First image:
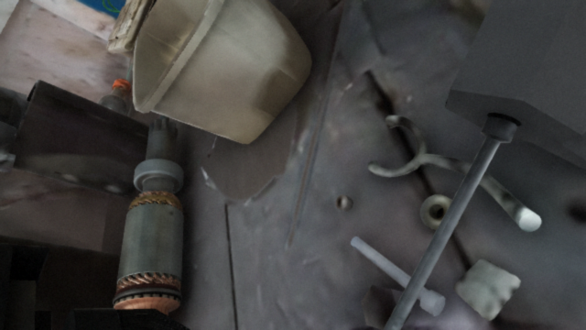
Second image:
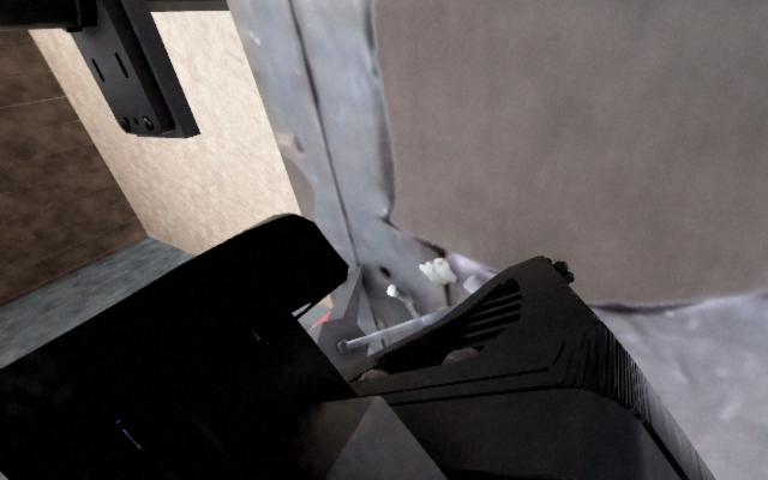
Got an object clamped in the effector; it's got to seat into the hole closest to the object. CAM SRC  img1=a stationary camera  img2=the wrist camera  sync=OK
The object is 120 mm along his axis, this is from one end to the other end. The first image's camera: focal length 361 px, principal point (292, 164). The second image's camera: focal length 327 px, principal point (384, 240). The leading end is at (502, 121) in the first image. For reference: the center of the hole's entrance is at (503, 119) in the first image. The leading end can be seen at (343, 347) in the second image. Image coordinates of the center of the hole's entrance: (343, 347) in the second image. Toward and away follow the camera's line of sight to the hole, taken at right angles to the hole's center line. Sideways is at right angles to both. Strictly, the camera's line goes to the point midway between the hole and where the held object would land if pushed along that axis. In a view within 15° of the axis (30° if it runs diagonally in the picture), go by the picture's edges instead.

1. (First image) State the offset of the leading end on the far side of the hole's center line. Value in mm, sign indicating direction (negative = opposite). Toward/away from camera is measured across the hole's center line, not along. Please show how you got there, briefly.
The first image: leading end at (502, 121), hole at (503, 119)
The second image: leading end at (343, 347), hole at (343, 347)
Let g be the gap along the axis, d the offset away from the first image's camera, and s the offset to the right in the first image
s ≈ -0.1 mm
In the first image it looks 0.6 mm out along the axis: 0.96 g + 0.29 d = 0.6
In the second image it looks -0.2 mm out along the axis: 0.47 g + 0.88 d + 0.01 s = -0.2
Solving: g = 0.8 mm, d = -0.7 mm
So: -0.7
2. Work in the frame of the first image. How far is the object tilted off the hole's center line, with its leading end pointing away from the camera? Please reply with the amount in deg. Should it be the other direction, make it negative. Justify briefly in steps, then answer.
If it were straight, the object would be seen about 73° from end-on
It's seen about 78° from end-on
Its rear end leans 78 - 73 = 5° away from the camera, so its leading end points toward the camera
So: -5
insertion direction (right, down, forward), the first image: [0.43, -0.90, -0.02]
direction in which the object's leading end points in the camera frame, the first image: [0.42, -0.90, -0.10]
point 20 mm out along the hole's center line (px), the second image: (362, 339)
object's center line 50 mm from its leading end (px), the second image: (404, 326)
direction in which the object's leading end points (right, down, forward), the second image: [-0.61, 0.40, 0.69]
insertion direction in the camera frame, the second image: [-0.54, 0.42, 0.73]
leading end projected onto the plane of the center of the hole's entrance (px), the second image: (342, 347)
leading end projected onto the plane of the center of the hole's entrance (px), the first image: (503, 118)
